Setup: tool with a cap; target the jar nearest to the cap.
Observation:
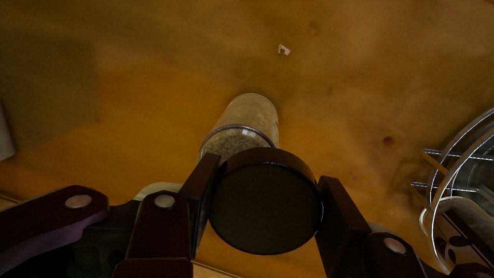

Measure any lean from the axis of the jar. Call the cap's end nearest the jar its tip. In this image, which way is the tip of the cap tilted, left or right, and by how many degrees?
Left, 2.7 degrees

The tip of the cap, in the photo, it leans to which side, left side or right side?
left

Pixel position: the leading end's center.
(264, 194)

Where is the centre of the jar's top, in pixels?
(234, 174)

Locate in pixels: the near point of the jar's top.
(240, 136)

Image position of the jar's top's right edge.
(275, 182)

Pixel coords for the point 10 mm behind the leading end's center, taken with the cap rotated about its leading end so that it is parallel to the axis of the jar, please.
(262, 209)

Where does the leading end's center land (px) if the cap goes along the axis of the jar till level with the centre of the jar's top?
(265, 176)
